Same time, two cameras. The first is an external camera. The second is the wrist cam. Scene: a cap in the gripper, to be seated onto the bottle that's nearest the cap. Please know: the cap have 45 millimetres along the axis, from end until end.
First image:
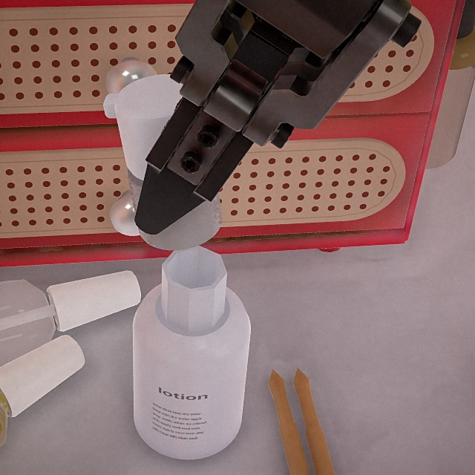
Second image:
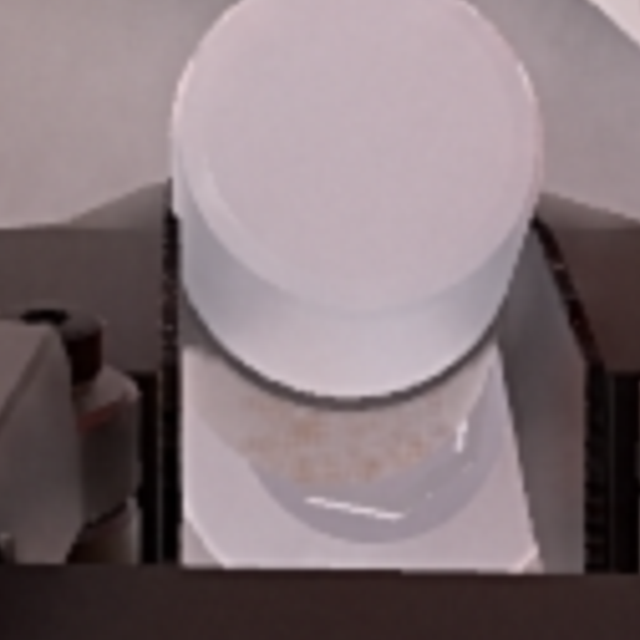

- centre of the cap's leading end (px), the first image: [180, 225]
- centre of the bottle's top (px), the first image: [194, 268]
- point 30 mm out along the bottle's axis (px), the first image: [197, 197]
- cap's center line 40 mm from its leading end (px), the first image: [159, 109]
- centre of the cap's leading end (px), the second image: [329, 323]
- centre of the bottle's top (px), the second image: [372, 389]
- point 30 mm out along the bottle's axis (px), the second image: [375, 365]
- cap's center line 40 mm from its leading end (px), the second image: [354, 154]
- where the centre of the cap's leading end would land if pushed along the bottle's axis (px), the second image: [330, 342]
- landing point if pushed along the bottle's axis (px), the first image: [179, 272]
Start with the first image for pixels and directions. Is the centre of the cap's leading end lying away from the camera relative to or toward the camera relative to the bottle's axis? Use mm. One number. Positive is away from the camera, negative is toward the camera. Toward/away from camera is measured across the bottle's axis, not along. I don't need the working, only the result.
-2
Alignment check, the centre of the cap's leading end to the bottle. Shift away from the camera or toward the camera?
away
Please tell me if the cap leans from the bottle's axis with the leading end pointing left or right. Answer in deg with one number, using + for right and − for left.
+10
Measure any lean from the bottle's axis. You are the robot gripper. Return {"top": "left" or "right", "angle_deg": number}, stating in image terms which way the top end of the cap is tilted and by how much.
{"top": "left", "angle_deg": 10}
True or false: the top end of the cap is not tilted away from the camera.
False
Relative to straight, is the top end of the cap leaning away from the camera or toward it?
It leans 6 degrees away from the camera.
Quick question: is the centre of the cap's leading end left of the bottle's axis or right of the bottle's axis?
left
